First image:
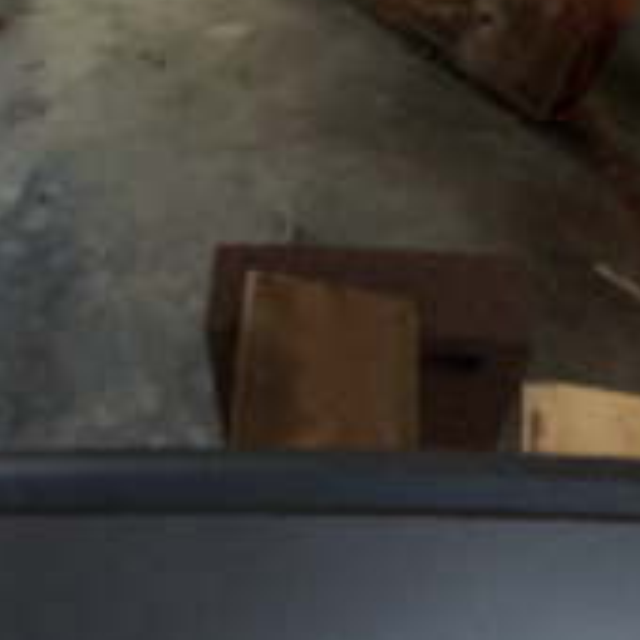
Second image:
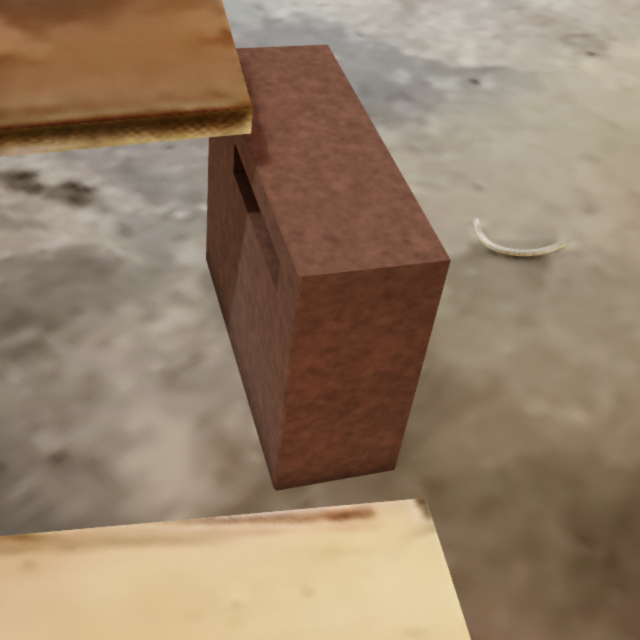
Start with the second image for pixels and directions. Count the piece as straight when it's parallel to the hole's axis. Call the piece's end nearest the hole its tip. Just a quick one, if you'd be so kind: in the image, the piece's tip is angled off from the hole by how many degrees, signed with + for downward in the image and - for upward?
-2°
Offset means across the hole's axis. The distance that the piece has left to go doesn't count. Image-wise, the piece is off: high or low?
High
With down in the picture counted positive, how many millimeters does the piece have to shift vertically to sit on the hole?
37 mm
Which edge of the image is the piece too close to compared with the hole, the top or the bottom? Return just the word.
top
